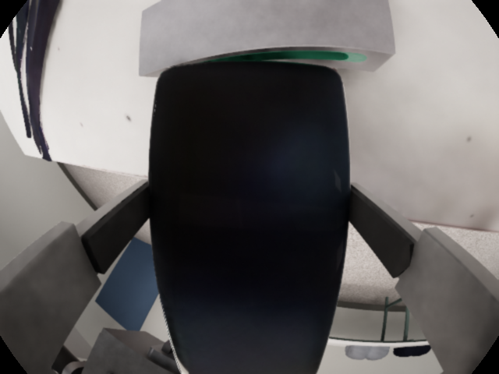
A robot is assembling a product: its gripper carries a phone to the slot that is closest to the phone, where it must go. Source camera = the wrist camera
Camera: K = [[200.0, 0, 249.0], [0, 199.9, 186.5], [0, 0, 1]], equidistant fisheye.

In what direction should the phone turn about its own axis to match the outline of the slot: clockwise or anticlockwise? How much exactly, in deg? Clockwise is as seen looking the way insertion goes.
Anticlockwise, 22 deg

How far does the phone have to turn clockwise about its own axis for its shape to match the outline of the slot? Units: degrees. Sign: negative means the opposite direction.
-22

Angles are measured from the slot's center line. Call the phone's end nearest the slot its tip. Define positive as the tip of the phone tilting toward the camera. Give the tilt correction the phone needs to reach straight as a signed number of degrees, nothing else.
20

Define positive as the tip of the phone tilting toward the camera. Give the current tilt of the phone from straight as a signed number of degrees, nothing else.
-20

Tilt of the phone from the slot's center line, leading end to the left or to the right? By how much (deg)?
Right, 1 deg

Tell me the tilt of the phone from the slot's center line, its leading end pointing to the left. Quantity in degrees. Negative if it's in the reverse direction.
-1
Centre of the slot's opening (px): [248, 58]
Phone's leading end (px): [249, 62]
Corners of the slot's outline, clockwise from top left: [167, 70], [350, 53], [347, 60], [181, 73]
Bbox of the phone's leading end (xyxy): [165, 64, 334, 73]
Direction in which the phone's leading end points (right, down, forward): [0.00, -1.00, -0.03]
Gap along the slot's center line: 2.1 mm
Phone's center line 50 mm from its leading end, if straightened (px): [251, 171]
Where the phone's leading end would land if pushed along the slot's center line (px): [249, 58]
